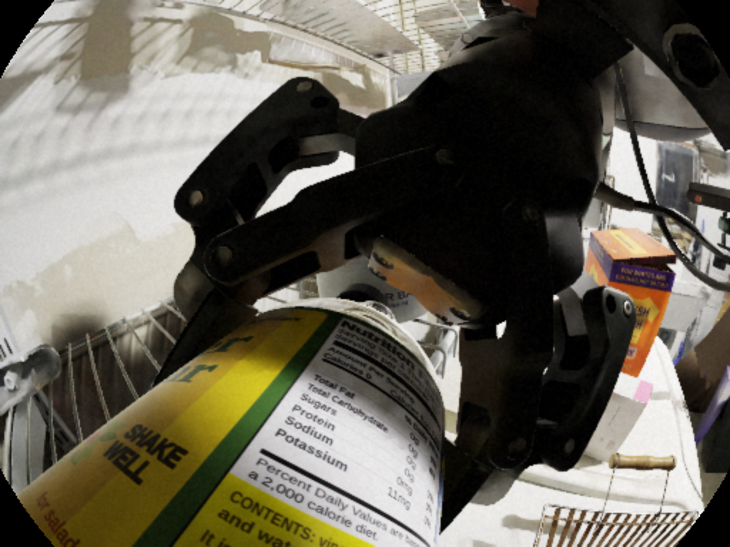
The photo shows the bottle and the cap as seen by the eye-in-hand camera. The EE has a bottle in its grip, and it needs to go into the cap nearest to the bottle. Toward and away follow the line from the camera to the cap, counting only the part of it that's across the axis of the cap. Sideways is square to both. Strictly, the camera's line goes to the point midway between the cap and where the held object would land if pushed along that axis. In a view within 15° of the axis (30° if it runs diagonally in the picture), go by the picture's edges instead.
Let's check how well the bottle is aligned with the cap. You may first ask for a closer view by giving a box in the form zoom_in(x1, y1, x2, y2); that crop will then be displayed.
zoom_in(270, 280, 500, 510)
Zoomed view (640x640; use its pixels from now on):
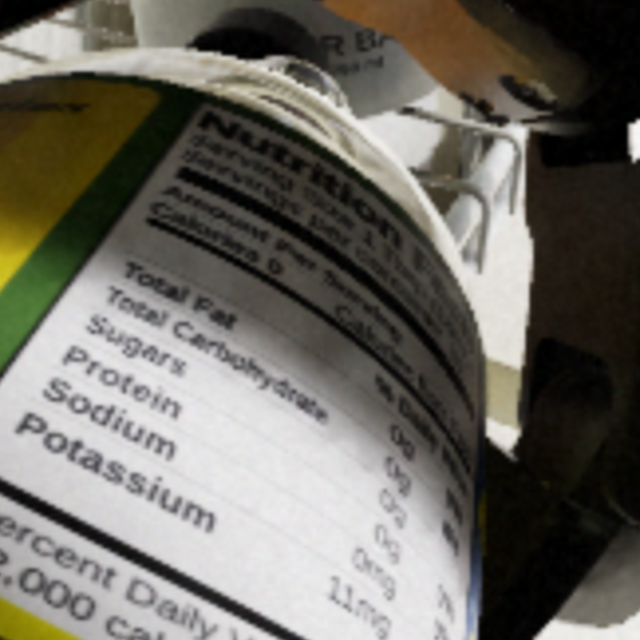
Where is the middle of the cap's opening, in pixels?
[244, 100]
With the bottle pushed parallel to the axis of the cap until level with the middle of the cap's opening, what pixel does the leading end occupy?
[291, 106]
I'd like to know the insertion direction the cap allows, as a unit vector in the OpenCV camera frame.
[0.29, -0.35, 0.89]
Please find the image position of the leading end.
[284, 119]
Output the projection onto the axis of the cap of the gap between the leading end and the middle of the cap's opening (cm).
0.48 cm
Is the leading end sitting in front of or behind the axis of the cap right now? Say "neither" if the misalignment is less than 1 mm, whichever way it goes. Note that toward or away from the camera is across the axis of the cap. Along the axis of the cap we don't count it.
In front
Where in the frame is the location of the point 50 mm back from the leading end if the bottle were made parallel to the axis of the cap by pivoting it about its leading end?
[180, 312]
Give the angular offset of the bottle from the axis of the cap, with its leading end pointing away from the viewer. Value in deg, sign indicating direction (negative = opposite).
7.4
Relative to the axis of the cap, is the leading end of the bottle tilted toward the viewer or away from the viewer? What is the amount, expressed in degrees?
Away, 7.4 degrees
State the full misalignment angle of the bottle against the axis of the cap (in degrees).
7.4 degrees
